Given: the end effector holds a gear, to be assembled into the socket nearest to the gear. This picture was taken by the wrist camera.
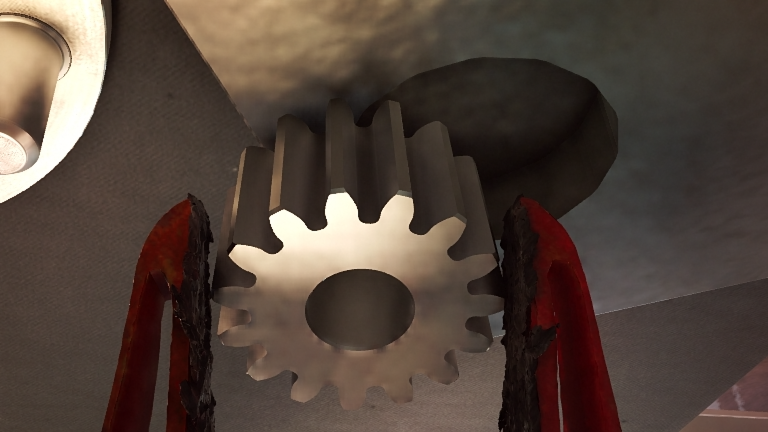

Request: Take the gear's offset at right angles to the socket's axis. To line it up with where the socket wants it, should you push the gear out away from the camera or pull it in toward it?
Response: Pull in
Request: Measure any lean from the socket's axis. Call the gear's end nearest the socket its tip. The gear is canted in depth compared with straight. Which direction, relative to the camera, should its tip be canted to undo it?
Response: Toward the camera
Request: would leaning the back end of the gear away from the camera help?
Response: yes
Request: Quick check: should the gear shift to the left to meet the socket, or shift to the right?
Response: It should shift to the right.
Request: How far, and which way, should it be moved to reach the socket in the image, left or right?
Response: 22 mm right
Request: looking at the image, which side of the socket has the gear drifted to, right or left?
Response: left
